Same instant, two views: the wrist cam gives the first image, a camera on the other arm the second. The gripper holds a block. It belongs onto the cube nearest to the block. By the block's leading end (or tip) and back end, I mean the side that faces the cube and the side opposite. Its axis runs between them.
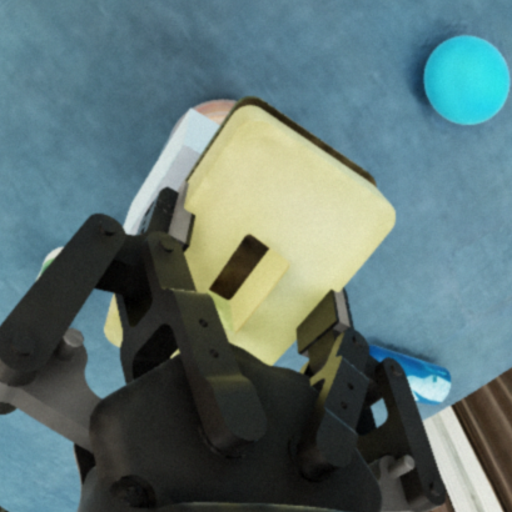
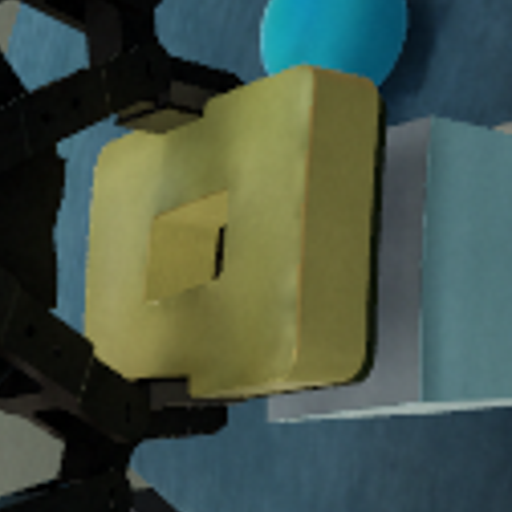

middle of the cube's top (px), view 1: (210, 243)
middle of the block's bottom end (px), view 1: (239, 240)
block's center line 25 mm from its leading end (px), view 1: (243, 272)
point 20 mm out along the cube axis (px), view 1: (210, 266)
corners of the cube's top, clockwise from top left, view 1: (183, 142), (316, 219), (233, 325), (109, 263)
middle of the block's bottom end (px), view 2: (258, 262)
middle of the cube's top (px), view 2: (338, 274)
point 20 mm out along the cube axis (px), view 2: (282, 271)
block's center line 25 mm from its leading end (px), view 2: (184, 257)
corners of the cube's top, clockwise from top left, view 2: (273, 162), (432, 112), (421, 404), (266, 424)
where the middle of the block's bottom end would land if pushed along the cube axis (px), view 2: (305, 265)
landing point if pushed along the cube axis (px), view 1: (237, 222)

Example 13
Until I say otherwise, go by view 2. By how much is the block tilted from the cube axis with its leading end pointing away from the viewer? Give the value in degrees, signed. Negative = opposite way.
0

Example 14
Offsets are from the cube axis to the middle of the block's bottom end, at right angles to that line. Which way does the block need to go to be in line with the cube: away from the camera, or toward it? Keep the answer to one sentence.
It needs to go toward the camera.

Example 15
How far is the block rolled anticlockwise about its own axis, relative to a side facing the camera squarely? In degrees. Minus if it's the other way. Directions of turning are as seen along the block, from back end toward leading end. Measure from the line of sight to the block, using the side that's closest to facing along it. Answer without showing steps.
9

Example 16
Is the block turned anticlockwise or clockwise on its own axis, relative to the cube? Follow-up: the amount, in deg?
clockwise, 1 deg

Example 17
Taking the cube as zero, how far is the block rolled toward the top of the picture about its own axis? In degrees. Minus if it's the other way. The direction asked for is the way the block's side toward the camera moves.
-1
